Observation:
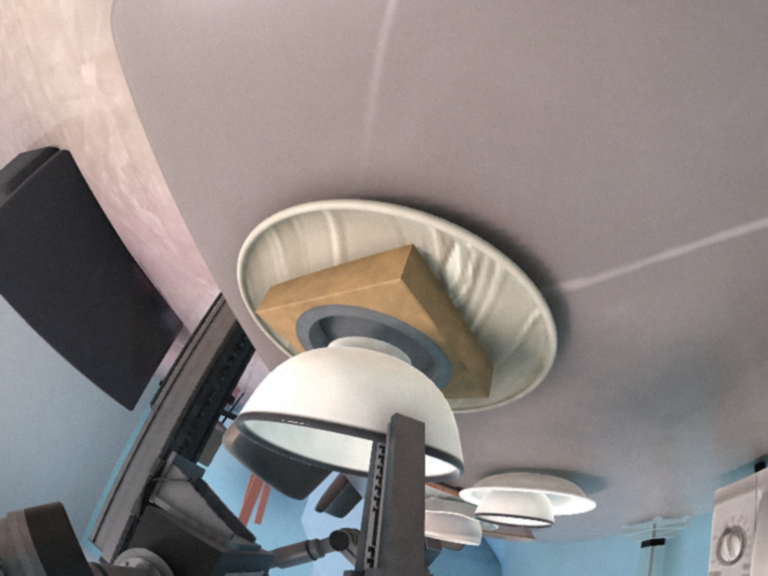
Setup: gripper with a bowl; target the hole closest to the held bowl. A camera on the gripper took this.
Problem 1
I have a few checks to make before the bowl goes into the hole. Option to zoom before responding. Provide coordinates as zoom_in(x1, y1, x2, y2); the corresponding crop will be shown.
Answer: zoom_in(270, 230, 520, 480)
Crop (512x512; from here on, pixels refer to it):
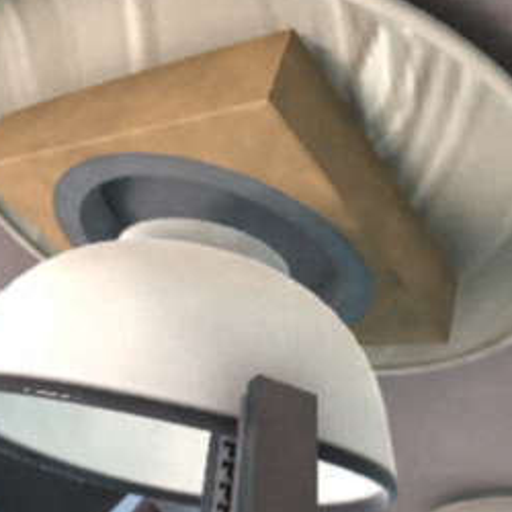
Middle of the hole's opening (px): x=206, y=261
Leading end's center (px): x=202, y=262
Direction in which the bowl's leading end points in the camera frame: [0.17, -0.78, 0.61]
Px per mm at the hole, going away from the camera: 1.6
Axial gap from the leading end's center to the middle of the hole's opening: 5.9 mm
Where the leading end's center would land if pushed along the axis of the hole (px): x=209, y=244
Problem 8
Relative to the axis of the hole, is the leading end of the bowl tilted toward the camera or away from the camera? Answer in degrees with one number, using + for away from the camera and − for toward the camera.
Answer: -1
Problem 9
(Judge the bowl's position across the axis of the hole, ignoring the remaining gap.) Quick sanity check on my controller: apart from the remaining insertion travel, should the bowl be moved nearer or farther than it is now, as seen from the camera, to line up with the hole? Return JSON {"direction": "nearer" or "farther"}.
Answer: {"direction": "farther"}
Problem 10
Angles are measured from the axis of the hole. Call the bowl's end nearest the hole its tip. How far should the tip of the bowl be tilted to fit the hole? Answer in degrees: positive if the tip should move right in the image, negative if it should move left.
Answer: +7°
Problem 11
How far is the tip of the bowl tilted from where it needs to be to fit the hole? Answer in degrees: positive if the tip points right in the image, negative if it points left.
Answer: -7°
